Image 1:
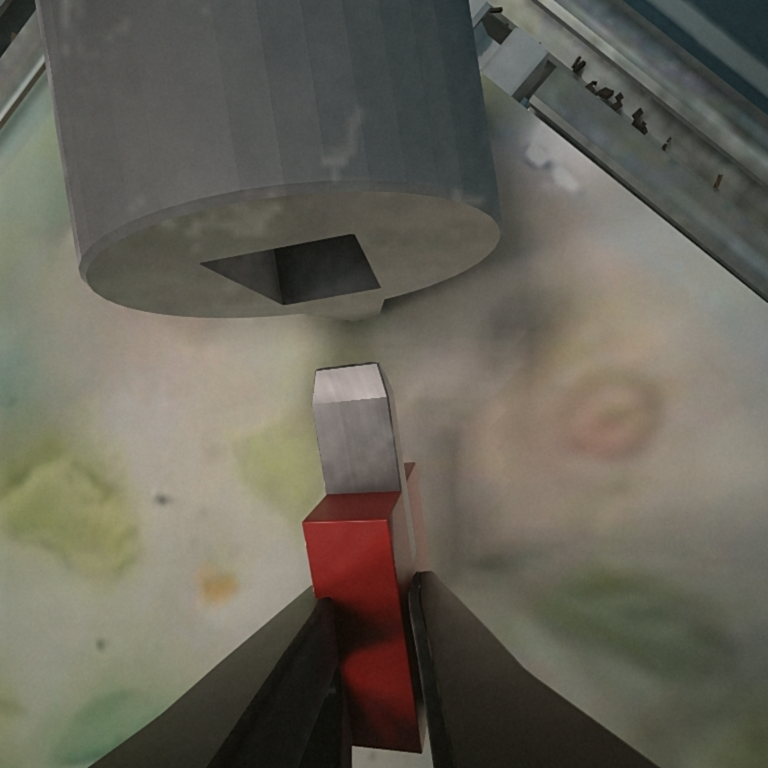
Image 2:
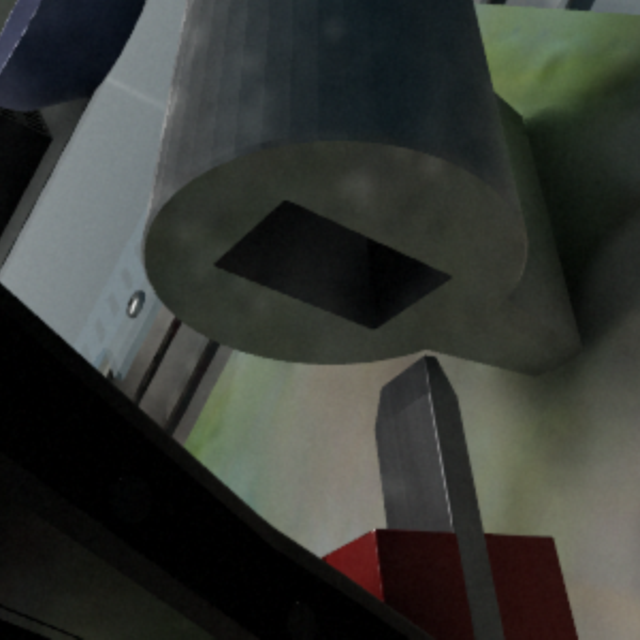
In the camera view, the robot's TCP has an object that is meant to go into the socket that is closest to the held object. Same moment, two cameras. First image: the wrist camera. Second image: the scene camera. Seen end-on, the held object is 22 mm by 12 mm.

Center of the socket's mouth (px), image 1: [309, 278]
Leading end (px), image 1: [347, 365]
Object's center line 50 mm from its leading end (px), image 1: [393, 668]
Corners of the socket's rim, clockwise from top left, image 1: [197, 263], [354, 233], [381, 288], [283, 305]
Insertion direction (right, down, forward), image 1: [-0.16, -0.99, -0.01]
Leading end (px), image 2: [407, 371]
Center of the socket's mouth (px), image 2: [334, 271]
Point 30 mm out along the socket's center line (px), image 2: [339, 527]
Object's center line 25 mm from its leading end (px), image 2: [446, 613]
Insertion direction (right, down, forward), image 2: [-0.01, -0.71, 0.70]
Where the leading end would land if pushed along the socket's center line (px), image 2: [400, 292]
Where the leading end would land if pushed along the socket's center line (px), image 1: [335, 291]
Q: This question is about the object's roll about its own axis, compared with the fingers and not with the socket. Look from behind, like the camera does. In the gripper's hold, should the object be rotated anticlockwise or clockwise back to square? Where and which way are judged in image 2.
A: It should be rotated clockwise by 13.5 degrees.
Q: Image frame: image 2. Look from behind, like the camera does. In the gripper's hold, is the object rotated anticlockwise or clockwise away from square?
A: It's rotated anticlockwise by 13.5 degrees.
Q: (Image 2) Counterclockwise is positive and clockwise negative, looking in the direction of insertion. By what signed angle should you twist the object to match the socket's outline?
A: -9.2°
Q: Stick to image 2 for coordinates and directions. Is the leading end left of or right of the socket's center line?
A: Right
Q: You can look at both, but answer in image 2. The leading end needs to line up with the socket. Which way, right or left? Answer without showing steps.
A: Left
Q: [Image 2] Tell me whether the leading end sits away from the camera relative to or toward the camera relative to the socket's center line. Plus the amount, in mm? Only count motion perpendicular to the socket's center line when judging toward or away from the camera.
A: Away, 5 mm
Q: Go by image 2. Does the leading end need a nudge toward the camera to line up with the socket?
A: Yes
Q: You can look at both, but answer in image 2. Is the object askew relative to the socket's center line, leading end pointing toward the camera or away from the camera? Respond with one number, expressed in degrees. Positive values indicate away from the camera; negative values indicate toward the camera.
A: -5.5
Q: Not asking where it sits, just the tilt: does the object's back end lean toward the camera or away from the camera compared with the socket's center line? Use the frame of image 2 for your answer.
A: Away
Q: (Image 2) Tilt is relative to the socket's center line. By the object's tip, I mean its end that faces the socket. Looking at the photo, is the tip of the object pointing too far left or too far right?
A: It's pointing too far left.
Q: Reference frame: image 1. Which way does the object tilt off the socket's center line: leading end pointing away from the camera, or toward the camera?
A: Toward
